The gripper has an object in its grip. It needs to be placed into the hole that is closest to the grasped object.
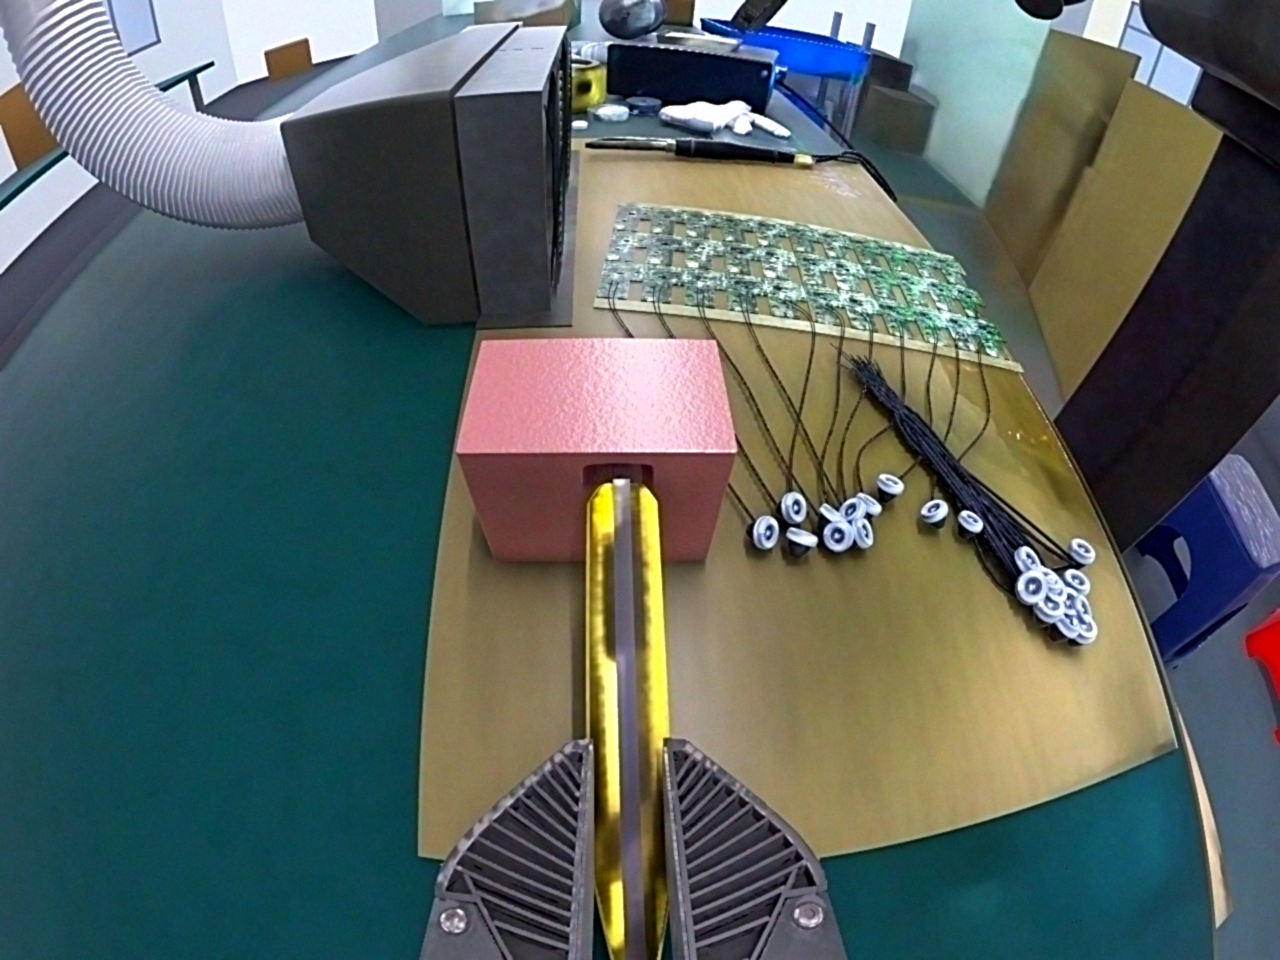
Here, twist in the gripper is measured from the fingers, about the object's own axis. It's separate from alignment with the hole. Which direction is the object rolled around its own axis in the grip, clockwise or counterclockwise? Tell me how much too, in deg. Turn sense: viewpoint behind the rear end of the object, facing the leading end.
counterclockwise, 1 degree
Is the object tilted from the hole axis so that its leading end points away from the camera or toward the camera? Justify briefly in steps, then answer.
Leading end at (622, 490)
50 mm back along its center line: (626, 669)
If it were straight, that would be at (625, 665)
The difference has a component of 4.6 px away from the camera
At about 1.24 px/mm, that's 4.6 / 1.24 = 3.7 mm
Its rear end leans asin(3.7 / 50) = 4° that way, so its leading end points toward the camera
Answer: toward
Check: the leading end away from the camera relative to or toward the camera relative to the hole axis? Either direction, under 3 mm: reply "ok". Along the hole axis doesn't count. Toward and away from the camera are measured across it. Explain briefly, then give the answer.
Leading end at (622, 490), hole at (618, 478)
Gap along the axis ≈ 8.0 mm
Pushed straight in, it lands at (621, 467)
Its miss has a component of 10.5 px toward the camera
Scale that way ≈ 2.09 px/mm
Offset = 10.5 / 2.09 = 5.0 mm
Answer: toward
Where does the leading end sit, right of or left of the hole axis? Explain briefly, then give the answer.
Leading end at (622, 490), hole at (618, 478)
Gap along the axis ≈ 8.0 mm
Pushed straight in, it lands at (621, 467)
Its miss has a component of 3.4 px right
Scale that way ≈ 3.46 px/mm
Offset = 3.4 / 3.46 = 1.0 mm
Answer: right
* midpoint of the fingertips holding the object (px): (628, 776)
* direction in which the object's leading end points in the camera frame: [-0.03, -0.85, 0.53]
